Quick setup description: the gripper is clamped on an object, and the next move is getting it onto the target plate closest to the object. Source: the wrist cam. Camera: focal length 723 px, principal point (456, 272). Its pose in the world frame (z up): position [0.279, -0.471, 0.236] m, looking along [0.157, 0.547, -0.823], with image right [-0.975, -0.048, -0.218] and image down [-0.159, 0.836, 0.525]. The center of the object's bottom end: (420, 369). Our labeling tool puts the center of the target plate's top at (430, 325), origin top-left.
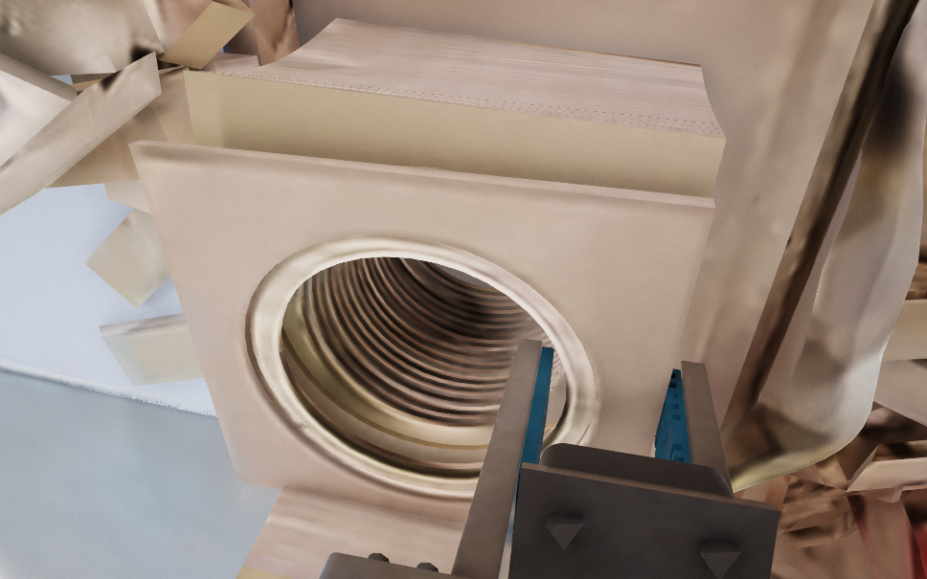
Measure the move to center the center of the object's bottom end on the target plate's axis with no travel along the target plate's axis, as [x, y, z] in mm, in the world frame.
[-0.2, -8.0, 0.0]
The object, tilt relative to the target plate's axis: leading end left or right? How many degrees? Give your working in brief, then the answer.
Leading end at (420, 369)
10 mm back along its center line: (410, 398)
If it were straight, that would be at (409, 395)
The difference has a component of 1.7 px right
At about 3.95 px/mm, that's 1.7 / 3.95 = 0.4 mm
Its tail end leans asin(0.4 / 10) = 2° that way, so its leading end points left
Answer: Left, 2°
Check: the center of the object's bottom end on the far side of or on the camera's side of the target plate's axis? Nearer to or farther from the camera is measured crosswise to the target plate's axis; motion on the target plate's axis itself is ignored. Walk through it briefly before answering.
Leading end at (420, 369), target plate at (430, 325)
Gap along the axis ≈ 9.4 mm
Pushed straight on, it lands at (429, 348)
Its miss has a component of 21.7 px away from the camera
Scale that way ≈ 2.82 px/mm
Offset = 21.7 / 2.82 = 7.7 mm
Answer: Far side
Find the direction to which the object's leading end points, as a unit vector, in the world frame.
[0.01, -0.11, -0.99]
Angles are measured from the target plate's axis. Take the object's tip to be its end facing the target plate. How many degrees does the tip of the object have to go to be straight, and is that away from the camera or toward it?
6°, away from the camera
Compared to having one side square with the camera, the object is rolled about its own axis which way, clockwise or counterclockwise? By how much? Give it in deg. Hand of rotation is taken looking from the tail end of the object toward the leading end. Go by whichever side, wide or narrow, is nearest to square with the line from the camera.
Counterclockwise, 16°
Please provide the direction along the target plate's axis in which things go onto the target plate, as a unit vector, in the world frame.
[0.00, 0.00, -1.00]
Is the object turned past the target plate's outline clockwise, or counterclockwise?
counterclockwise
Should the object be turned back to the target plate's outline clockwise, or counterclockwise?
clockwise
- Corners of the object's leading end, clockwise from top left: (140, 137), (714, 196), (626, 542), (247, 472)
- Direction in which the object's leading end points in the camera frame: [0.21, -0.62, 0.76]
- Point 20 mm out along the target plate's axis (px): (410, 372)
